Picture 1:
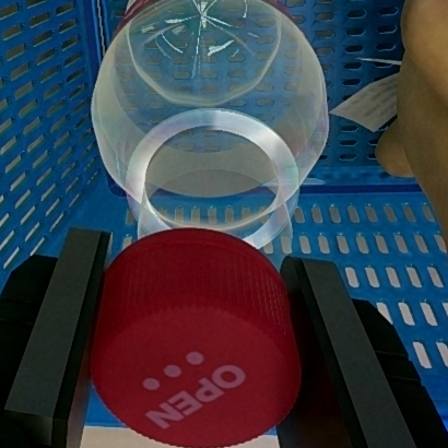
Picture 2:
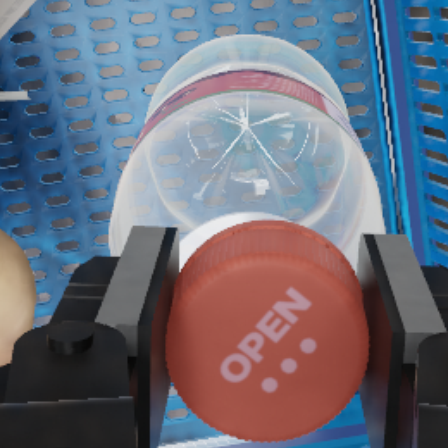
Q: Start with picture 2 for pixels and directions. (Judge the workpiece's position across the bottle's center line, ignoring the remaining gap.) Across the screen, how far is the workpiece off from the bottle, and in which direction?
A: 2.9 mm to the right
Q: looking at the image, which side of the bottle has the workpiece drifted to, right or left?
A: right
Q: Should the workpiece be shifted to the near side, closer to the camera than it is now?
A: No
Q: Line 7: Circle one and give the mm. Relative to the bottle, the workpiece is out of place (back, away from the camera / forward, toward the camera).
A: Forward, toward the camera, 7.5 mm
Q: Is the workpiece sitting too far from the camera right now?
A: No
